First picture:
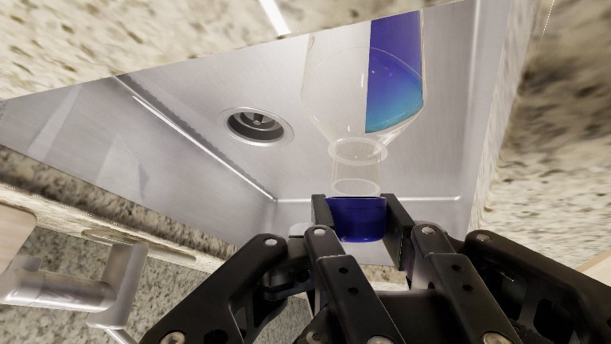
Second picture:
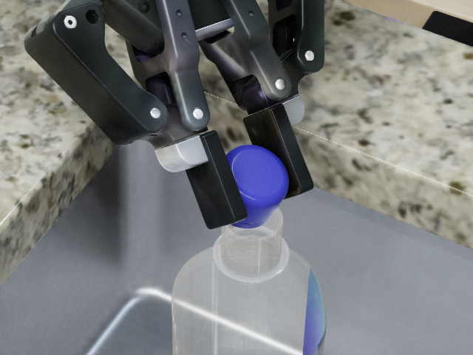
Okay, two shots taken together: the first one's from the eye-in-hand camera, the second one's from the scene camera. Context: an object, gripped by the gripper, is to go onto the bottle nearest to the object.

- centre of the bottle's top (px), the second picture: [252, 218]
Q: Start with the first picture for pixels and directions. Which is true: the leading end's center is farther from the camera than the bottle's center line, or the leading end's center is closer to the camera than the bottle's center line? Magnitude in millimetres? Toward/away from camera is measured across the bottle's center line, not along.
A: closer, 7 mm
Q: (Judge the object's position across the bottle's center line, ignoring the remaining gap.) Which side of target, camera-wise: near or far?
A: Near.
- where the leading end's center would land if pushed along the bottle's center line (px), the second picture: [240, 210]
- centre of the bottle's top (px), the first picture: [355, 188]
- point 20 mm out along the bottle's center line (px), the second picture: [253, 184]
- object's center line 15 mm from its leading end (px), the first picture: [355, 228]
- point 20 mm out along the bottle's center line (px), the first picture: [352, 225]
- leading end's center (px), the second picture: [240, 196]
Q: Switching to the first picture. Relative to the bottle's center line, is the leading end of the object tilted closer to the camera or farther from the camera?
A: closer
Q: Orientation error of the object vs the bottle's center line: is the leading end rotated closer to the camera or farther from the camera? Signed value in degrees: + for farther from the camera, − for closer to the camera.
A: -22
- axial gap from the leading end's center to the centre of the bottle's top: 8 mm
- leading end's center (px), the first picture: [354, 197]
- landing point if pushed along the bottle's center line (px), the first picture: [355, 182]
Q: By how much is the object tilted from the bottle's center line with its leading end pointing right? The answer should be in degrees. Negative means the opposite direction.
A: -4
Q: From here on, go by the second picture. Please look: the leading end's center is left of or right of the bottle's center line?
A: left
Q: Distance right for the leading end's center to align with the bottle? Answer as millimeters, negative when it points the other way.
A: 5
